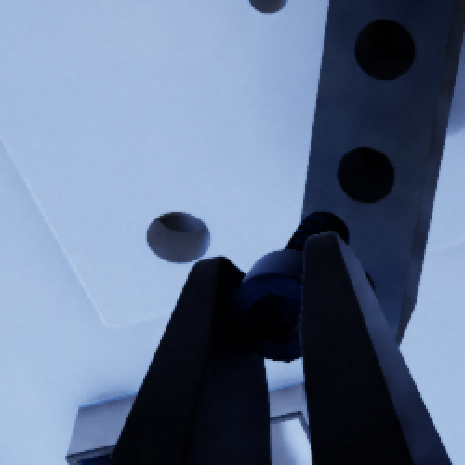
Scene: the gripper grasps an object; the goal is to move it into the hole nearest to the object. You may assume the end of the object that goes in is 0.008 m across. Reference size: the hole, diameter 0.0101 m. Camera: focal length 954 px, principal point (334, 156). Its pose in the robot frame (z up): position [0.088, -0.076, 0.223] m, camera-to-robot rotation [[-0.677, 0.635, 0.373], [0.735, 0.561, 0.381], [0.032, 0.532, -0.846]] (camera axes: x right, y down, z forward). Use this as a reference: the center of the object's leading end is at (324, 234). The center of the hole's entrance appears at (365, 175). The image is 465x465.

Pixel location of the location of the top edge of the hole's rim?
(366, 146)
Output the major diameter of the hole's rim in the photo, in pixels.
59
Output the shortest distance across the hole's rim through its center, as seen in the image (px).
54
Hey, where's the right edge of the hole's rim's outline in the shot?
(395, 177)
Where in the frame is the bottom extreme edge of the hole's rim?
(365, 203)
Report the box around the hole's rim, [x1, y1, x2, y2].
[336, 146, 395, 203]
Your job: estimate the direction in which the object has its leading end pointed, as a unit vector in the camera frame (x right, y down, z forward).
[0.20, -0.30, 0.93]
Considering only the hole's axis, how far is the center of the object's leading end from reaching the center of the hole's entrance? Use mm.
19 mm
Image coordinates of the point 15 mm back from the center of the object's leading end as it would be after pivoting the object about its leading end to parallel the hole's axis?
(296, 273)
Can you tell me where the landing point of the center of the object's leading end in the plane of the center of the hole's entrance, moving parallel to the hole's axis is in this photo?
(352, 194)
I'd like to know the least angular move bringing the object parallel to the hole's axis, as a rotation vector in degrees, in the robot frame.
[2, 1, 0]
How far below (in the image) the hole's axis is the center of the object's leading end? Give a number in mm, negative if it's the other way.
4
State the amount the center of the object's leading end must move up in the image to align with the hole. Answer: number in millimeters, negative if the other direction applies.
4
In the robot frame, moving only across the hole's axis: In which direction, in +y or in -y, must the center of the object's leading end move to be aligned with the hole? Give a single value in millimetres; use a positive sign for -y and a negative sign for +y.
1
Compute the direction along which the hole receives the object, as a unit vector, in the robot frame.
[0.00, 0.37, -0.93]
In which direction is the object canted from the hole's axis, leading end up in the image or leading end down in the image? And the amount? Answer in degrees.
1° up
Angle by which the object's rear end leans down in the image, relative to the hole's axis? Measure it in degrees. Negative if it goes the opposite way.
1
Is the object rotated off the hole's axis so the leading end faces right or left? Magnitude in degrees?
3° left
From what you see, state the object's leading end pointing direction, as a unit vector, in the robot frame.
[0.02, 0.34, -0.94]
